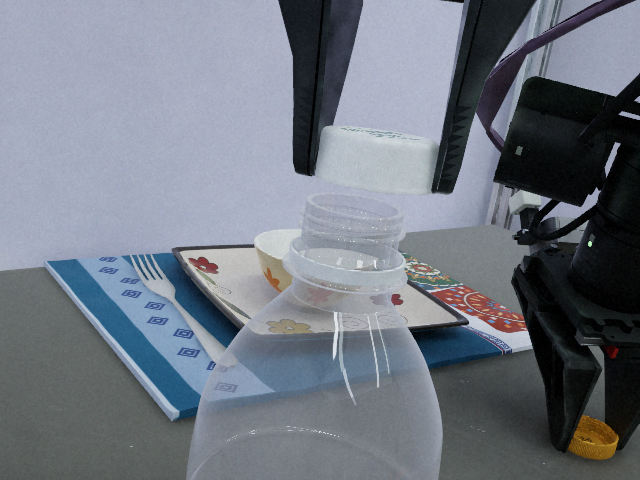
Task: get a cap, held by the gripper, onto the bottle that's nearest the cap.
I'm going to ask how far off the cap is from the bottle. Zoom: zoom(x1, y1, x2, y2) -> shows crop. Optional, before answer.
zoom(260, 90, 510, 340)
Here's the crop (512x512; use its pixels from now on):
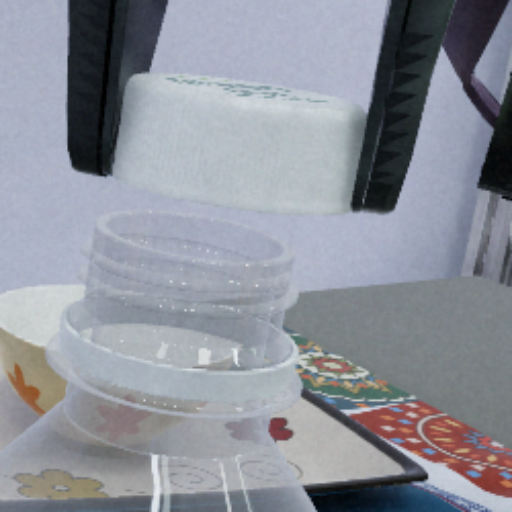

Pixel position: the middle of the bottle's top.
(195, 235)

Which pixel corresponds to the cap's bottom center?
(232, 189)

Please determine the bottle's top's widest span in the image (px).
202 px

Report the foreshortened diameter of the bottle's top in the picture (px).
45 px

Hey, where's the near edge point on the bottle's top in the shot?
(190, 259)

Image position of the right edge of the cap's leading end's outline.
(354, 207)

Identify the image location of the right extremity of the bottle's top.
(296, 251)

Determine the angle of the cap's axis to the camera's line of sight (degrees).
82°

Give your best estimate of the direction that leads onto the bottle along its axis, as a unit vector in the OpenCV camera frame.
[-0.14, 0.95, 0.28]

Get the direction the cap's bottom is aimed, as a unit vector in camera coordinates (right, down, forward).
[-0.13, 0.96, 0.23]

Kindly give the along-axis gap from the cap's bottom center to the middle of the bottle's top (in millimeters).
5.3 mm

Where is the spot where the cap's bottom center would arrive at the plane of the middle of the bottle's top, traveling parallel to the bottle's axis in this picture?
(225, 231)

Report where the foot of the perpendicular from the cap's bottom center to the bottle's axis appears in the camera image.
(202, 192)

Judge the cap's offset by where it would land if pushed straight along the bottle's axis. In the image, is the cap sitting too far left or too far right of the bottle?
Right

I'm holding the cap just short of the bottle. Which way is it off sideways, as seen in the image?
Right.

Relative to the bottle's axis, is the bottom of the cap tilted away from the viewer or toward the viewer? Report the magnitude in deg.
toward, 3°

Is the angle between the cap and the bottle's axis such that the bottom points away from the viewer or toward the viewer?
toward

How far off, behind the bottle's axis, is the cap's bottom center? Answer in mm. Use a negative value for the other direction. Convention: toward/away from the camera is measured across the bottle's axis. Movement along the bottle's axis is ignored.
4.7

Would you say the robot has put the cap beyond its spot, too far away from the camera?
Yes
